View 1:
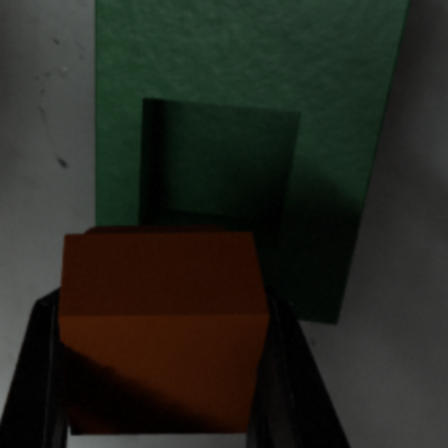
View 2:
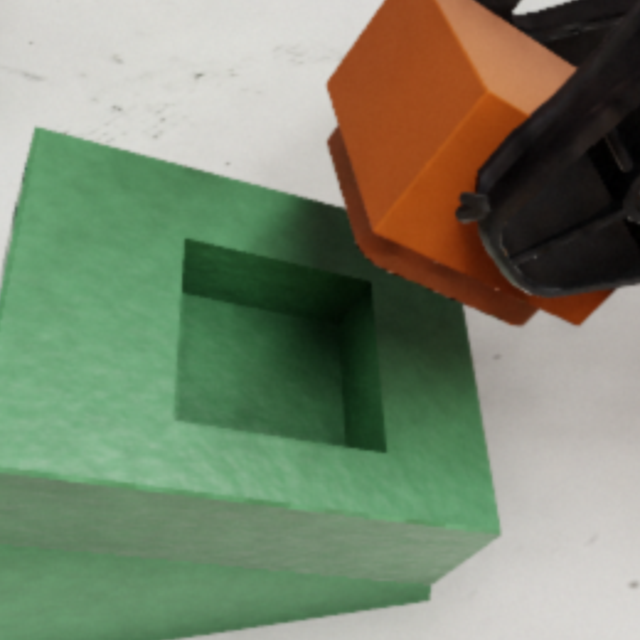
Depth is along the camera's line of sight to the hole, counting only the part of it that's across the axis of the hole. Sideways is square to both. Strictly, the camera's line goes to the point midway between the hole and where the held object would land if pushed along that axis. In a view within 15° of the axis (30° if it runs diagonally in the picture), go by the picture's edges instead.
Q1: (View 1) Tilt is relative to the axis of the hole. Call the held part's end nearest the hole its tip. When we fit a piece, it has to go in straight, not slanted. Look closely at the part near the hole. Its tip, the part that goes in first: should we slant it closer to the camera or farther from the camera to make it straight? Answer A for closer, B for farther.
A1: B

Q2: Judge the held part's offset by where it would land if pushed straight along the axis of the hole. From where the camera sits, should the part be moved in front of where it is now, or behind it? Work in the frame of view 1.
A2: in front

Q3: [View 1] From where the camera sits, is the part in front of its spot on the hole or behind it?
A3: behind

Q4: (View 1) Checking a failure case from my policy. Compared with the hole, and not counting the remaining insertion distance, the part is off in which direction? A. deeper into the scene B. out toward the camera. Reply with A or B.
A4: A

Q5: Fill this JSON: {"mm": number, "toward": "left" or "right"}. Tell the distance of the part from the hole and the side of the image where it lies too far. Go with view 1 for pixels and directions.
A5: {"mm": 5.5, "toward": "left"}

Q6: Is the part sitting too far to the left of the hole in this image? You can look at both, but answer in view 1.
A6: Yes

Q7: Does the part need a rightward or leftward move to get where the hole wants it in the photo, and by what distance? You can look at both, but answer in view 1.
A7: Rightward, 5.5 mm

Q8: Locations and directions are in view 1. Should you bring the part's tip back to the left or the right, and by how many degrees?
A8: The right, 15°

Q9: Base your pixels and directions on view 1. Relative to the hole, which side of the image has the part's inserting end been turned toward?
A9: Left
